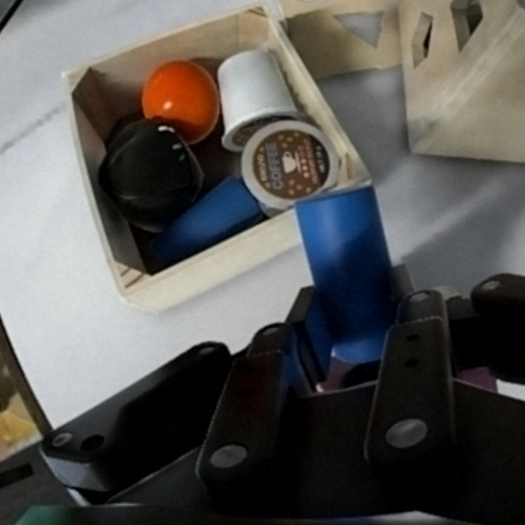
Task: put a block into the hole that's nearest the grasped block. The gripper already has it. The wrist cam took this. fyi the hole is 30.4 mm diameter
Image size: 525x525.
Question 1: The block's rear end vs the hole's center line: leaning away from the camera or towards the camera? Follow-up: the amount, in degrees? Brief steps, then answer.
If it were straight, the block would be seen about 65° from end-on
It's seen about 65° from end-on
Its rear end leans 65 - 65 = 0°
Final answer: 0°

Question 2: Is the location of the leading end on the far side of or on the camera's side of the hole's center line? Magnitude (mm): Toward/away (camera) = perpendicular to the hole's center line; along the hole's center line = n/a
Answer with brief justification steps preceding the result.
Leading end at [371, 344], hole at [381, 375]
Gap along the axis ≈ 13.4 mm
Pushed straight in, it lands at [379, 373]
Its miss has a component of 2.7 px away from the camera
Scale that way ≈ 1.23 px/mm
Offset = 2.7 / 1.23 = 2.2 mm
Final answer: 2.2 mm to the far side
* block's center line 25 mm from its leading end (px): [355, 285]
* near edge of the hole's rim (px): [386, 395]
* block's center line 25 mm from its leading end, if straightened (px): [355, 285]
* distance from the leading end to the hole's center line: 2.2 mm
